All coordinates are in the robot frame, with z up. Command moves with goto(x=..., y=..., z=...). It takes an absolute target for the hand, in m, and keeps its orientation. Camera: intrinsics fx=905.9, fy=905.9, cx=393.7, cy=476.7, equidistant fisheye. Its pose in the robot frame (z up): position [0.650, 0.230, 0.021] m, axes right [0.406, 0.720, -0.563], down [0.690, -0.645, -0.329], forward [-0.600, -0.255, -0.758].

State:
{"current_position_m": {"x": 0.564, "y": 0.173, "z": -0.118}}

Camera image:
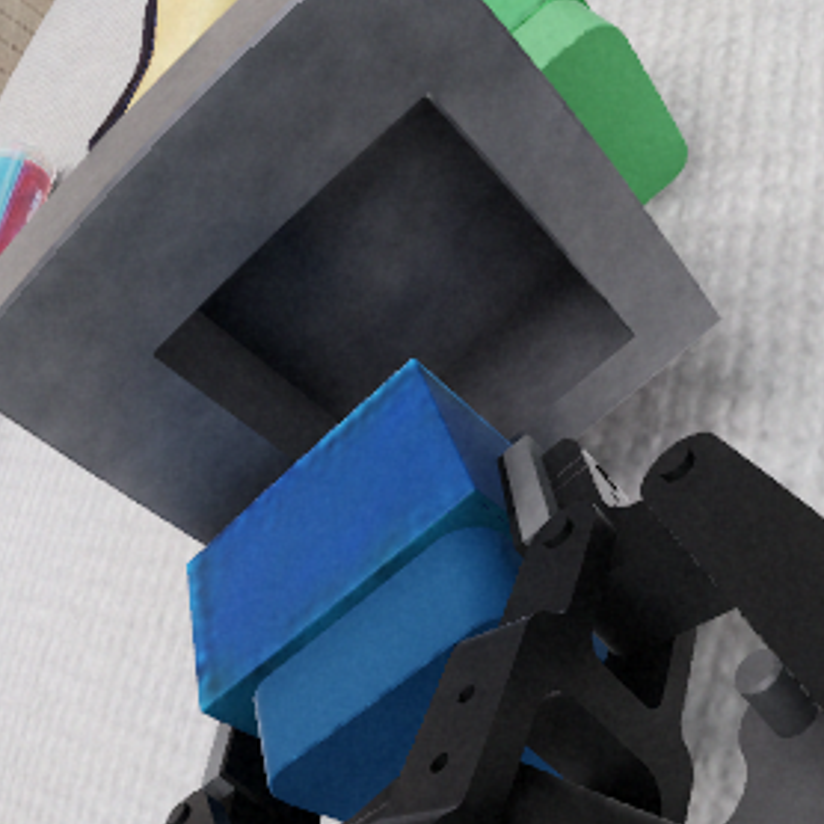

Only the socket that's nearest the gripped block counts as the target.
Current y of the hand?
0.173
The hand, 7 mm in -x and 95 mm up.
goto(x=0.557, y=0.173, z=-0.023)
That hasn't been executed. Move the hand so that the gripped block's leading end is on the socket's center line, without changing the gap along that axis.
goto(x=0.557, y=0.205, z=-0.087)
